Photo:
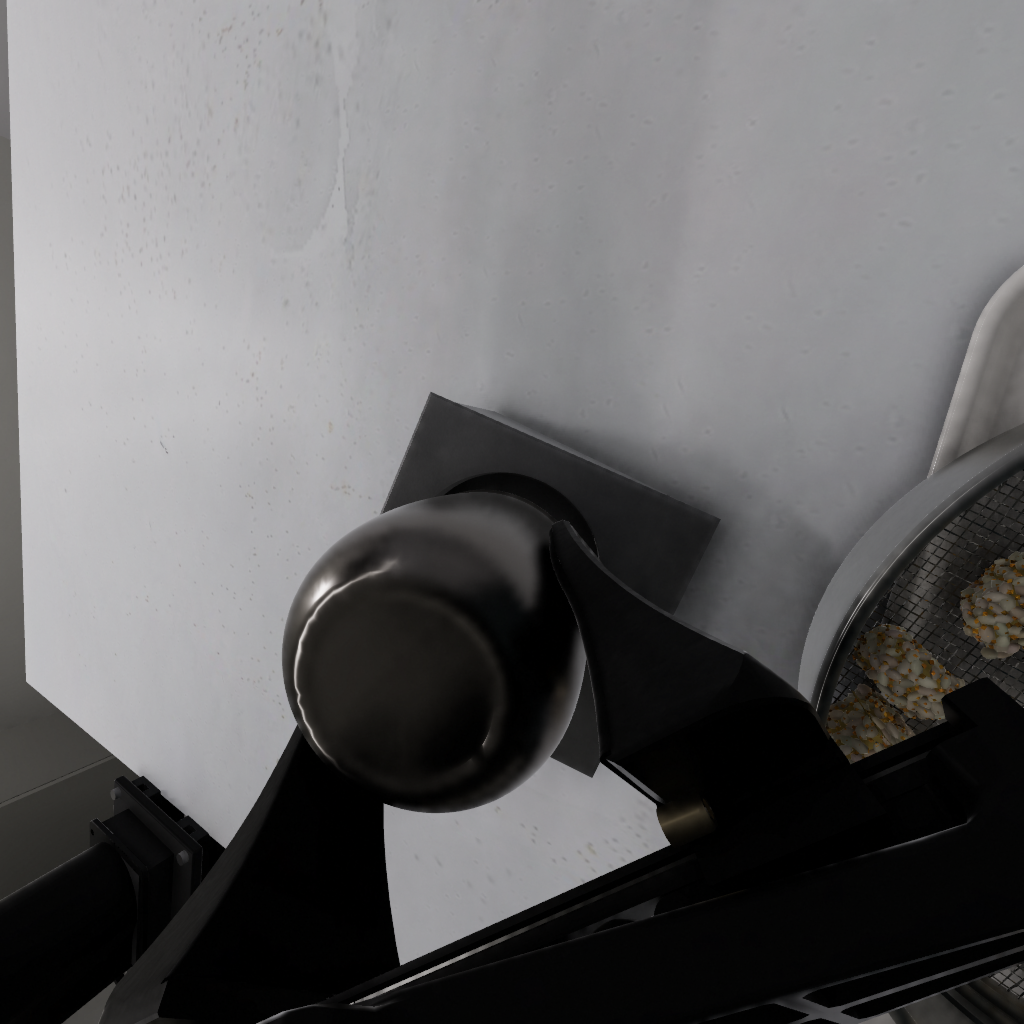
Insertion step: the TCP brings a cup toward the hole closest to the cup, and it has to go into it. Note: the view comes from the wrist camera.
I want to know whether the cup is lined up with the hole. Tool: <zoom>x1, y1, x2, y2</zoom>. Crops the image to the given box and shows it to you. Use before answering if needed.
<zoom>310, 340, 680, 710</zoom>
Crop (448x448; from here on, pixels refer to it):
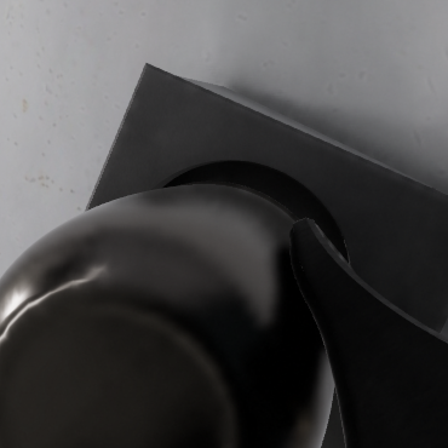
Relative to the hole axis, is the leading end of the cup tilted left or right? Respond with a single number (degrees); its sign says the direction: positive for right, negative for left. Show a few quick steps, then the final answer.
Leading end at [214, 298]
50 mm back along its center line: [157, 371]
If it were straight, that would be at [173, 351]
The difference has a component of 17.4 px left
At about 4.67 px/mm, that's 17.4 / 4.67 = 3.7 mm
Its back end leans asin(3.7 / 50) = 4° that way, so its leading end points right
Answer: 4
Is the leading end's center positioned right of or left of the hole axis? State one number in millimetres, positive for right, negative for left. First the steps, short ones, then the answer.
Leading end at [214, 298], hole at [229, 281]
Gap along the axis ≈ 6.1 mm
Pushed straight in, it lands at [218, 294]
Its miss has a component of 11.1 px left
Scale that way ≈ 3.24 px/mm
Offset = 11.1 / 3.24 = 3.4 mm
Answer: -3.4
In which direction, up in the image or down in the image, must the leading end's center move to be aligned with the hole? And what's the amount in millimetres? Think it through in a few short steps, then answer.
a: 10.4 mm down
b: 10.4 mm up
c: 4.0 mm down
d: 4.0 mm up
Leading end at [214, 298], hole at [229, 281]
Gap along the axis ≈ 6.1 mm
Pushed straight in, it lands at [218, 294]
Its miss has a component of 13.0 px down in the image
Scale that way ≈ 3.24 px/mm
Offset = 13.0 / 3.24 = 4.0 mm
Answer: d
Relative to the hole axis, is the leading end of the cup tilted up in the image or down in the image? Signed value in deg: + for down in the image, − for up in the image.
-5
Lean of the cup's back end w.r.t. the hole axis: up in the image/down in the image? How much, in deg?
Down, 5°
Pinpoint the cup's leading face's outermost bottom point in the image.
[217, 409]
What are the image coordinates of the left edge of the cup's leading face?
[103, 293]
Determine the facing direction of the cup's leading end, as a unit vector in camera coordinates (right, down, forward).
[0.19, -0.15, 0.97]
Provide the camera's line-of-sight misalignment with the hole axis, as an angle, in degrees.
14°
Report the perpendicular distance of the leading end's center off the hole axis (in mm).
5.3 mm
